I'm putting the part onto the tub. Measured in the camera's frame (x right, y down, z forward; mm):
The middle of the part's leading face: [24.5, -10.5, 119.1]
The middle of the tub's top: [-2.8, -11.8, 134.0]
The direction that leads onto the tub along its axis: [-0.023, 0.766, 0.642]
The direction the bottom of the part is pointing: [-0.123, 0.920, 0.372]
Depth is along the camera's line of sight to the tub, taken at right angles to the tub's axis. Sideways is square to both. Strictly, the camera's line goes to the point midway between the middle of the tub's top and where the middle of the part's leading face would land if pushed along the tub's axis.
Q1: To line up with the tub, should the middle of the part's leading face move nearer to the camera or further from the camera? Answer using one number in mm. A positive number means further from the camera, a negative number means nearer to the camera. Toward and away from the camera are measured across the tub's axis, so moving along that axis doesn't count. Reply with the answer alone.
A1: 8.9
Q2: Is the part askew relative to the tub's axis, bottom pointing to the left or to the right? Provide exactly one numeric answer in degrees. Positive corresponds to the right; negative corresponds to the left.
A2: -4
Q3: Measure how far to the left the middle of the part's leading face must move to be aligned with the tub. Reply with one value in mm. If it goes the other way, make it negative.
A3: 28.4
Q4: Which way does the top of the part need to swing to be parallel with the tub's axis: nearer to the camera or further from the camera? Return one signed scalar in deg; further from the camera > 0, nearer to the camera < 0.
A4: -18
